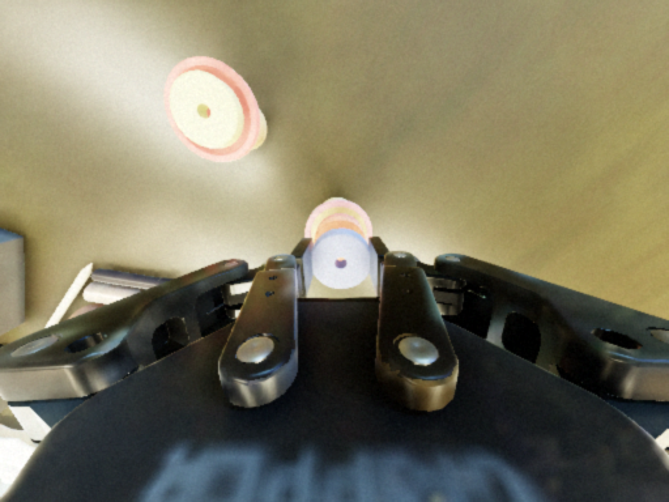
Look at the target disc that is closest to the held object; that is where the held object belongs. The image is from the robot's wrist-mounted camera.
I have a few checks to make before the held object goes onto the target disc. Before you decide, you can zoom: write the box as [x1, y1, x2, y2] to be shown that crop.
[260, 180, 400, 320]
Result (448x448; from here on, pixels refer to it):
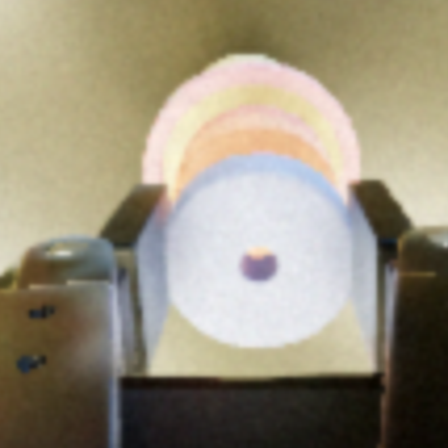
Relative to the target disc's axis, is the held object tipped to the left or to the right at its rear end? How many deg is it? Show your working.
Leading end at (259, 240)
10 mm back along its center line: (259, 263)
If it were straight, that would be at (262, 263)
The difference has a component of 3.2 px to the left
At about 5.42 px/mm, that's 3.2 / 5.42 = 0.6 mm
Its rear end leans asin(0.6 / 10) = 3° that way, so its leading end points to the right
Answer: 3 deg left
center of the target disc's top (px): (256, 208)
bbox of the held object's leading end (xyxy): [165, 150, 353, 320]
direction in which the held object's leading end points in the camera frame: [0.02, -0.40, 0.91]
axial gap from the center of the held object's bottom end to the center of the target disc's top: 15.6 mm
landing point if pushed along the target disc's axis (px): (254, 209)
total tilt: 4 deg
